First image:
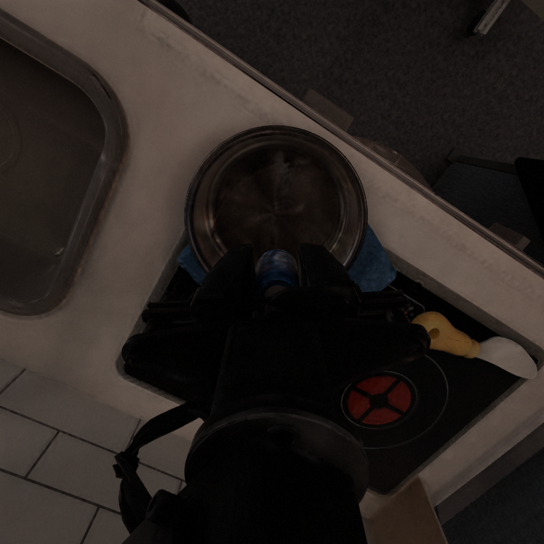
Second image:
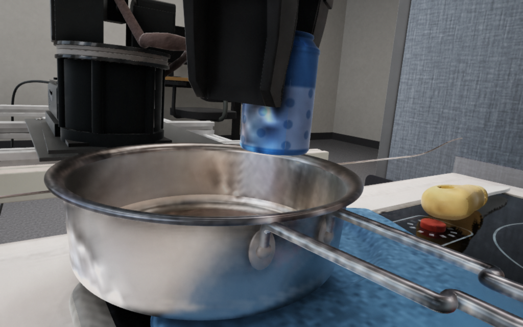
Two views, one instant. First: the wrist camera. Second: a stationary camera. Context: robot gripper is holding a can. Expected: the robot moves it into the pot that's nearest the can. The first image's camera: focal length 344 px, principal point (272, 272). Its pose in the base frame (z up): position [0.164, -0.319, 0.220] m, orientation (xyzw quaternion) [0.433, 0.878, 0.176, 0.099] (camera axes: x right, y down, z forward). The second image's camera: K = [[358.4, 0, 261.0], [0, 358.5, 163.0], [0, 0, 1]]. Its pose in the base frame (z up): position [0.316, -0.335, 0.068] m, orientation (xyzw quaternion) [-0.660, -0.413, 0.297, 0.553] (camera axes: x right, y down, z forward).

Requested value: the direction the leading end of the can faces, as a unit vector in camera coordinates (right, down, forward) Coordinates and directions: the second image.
[-0.08, 0.98, 0.20]

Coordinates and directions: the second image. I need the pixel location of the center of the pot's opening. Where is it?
(212, 166)

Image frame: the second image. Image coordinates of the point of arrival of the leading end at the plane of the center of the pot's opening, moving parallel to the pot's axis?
(271, 176)

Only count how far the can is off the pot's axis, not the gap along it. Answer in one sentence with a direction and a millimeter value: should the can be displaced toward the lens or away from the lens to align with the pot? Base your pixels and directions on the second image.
It should be displaced 9 mm away from the lens.

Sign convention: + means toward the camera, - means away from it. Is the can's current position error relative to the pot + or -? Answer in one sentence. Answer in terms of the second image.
The error is +.

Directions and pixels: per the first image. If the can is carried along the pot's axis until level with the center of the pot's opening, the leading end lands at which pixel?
(277, 261)

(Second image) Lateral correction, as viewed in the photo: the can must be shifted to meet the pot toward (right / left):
Left

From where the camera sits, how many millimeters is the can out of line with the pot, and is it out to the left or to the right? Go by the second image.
20 mm, to the right

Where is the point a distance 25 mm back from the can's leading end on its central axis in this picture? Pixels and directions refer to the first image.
(277, 288)

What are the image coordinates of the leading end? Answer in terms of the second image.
(274, 149)

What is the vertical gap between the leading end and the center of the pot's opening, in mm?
9 mm

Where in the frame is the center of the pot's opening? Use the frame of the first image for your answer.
(275, 224)

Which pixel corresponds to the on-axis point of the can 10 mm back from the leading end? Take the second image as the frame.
(276, 117)

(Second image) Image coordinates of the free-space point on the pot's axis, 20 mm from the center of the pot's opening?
(214, 107)

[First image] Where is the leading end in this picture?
(276, 267)

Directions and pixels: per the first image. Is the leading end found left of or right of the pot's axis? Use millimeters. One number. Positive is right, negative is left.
2
